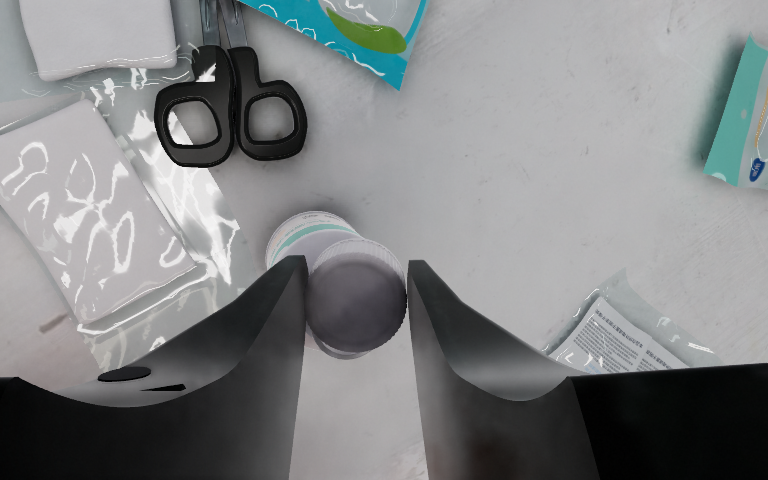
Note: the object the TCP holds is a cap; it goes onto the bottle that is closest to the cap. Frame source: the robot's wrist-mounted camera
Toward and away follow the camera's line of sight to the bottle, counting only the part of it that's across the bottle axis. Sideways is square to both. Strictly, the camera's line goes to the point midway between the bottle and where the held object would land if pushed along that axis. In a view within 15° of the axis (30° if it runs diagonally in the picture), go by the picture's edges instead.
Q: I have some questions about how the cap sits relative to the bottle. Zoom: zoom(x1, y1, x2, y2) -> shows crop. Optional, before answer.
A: zoom(190, 170, 490, 470)
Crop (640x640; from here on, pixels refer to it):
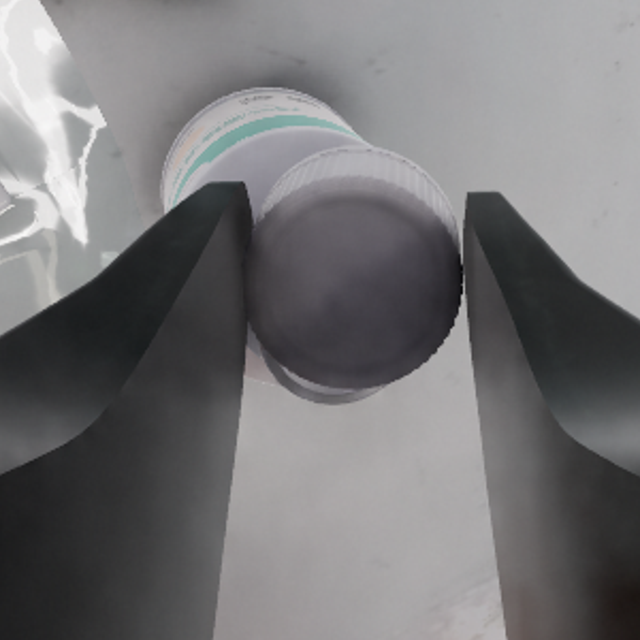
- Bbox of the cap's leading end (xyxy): [254, 145, 458, 343]
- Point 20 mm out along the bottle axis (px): [366, 379]
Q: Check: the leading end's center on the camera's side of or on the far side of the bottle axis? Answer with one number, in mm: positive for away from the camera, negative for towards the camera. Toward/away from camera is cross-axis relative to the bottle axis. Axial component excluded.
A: -10
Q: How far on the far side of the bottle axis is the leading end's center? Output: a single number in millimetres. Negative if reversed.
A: -10
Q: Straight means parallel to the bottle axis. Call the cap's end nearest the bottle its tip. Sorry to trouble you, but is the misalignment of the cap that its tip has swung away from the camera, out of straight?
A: Yes
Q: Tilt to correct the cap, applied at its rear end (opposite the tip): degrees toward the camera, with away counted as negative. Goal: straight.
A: -7°
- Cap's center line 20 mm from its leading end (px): [351, 286]
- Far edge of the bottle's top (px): [379, 392]
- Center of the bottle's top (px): [339, 328]
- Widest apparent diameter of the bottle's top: 164 px
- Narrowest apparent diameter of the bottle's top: 151 px
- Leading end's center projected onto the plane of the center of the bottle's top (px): [352, 240]
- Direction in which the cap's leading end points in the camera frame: [-0.01, -0.17, 0.99]
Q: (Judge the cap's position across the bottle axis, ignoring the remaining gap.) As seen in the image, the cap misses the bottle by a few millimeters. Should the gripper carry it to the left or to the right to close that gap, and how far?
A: To the left, 8 mm
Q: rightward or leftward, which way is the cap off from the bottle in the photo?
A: rightward
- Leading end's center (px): [356, 245]
